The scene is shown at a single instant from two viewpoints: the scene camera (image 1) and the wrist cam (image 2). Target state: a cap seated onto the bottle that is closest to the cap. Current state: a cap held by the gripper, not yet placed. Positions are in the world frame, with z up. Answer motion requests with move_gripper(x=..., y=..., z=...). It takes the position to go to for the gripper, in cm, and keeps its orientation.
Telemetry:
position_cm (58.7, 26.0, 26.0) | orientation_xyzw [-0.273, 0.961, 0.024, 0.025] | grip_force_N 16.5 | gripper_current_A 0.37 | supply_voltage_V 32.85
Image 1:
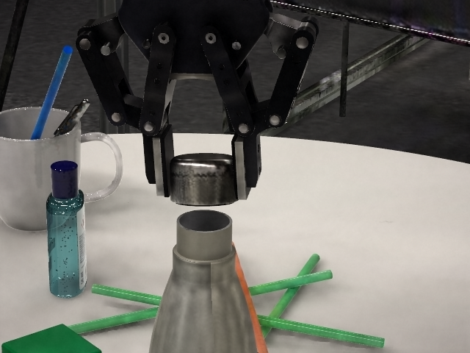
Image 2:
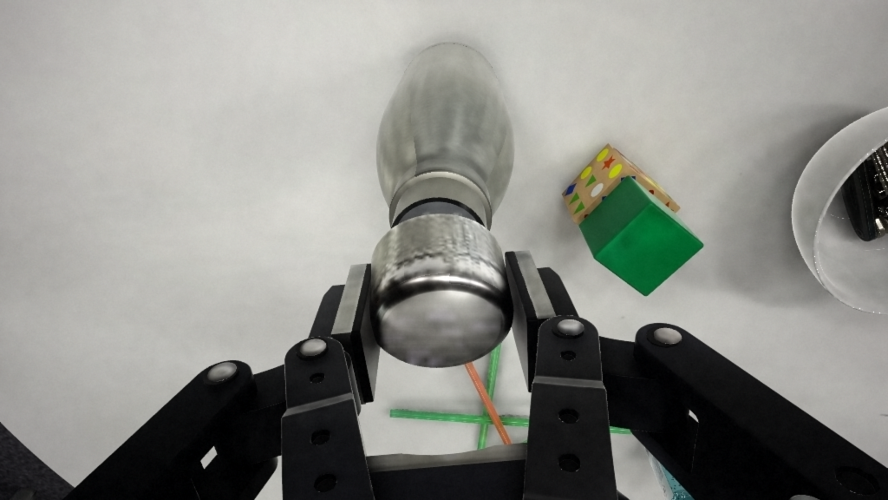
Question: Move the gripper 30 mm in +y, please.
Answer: move_gripper(x=58.7, y=29.0, z=26.0)
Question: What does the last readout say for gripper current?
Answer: 0.37 A
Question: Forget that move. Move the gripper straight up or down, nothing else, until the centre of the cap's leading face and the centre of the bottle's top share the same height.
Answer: move_gripper(x=58.7, y=26.0, z=24.8)
